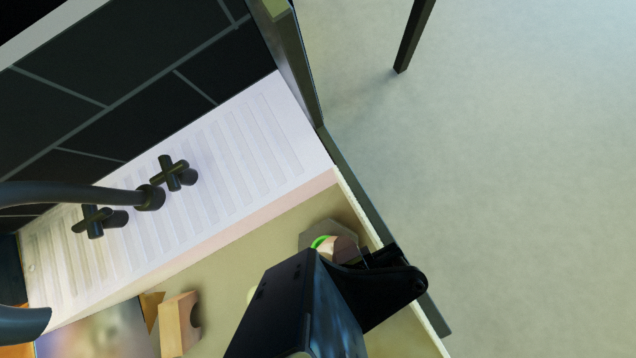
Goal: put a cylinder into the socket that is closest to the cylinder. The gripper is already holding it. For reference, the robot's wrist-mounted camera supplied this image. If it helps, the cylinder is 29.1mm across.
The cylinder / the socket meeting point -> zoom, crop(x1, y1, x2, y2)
crop(280, 200, 380, 300)
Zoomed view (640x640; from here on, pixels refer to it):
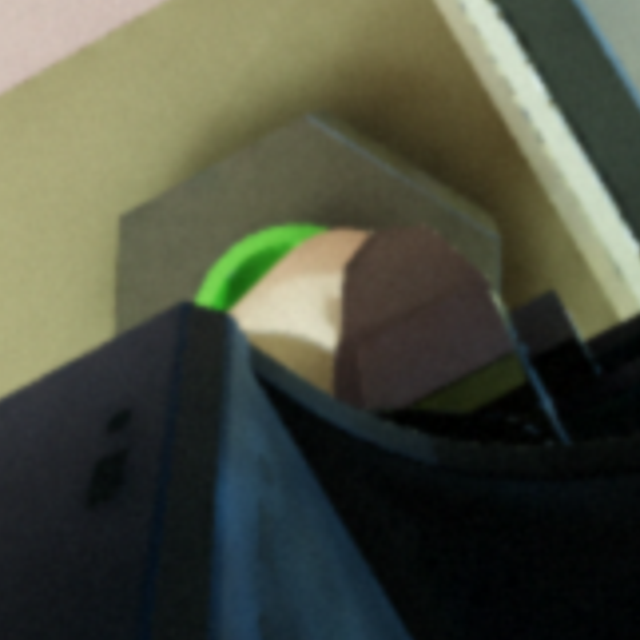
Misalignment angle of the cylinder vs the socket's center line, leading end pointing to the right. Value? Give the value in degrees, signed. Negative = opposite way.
1
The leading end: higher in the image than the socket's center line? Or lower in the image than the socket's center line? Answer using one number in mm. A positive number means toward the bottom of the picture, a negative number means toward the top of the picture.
-6
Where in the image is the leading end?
[347, 316]
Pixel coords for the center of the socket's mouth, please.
[301, 343]
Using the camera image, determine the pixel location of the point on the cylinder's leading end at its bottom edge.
[348, 405]
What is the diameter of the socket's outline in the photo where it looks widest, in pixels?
208
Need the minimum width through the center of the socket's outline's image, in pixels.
193
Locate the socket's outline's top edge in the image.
[300, 241]
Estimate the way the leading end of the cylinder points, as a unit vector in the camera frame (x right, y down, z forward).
[0.18, 0.18, 0.97]
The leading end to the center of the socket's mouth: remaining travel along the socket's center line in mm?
Hard to tell from nearly end-on: roughly 0 to 19 mm. A look from the side would settle it.
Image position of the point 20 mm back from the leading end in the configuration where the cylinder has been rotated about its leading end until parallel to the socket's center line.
[338, 343]
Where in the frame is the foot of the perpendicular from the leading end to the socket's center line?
[299, 347]
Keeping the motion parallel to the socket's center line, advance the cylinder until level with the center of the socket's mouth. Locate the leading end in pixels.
[348, 312]
